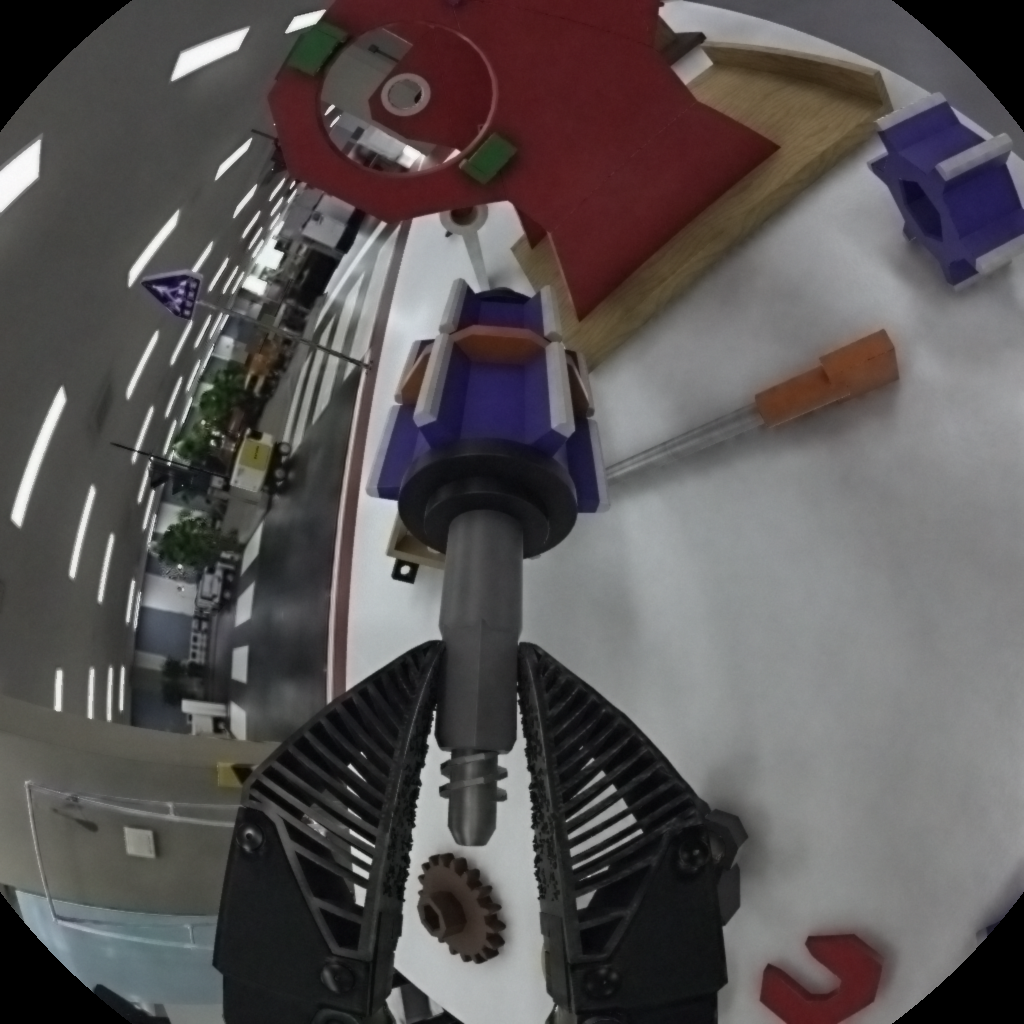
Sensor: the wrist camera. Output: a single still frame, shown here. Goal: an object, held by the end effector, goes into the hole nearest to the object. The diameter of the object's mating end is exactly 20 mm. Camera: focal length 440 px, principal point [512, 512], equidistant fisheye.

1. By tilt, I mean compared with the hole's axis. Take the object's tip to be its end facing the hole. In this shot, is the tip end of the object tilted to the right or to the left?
It's tilted to the right.

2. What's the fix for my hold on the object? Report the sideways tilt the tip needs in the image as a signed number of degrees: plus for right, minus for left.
-11°

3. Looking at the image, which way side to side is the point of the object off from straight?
Right

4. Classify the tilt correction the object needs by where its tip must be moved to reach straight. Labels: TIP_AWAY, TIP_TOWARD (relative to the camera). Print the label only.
TIP_TOWARD

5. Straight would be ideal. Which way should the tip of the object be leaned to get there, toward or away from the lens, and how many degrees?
Toward the lens, 7°
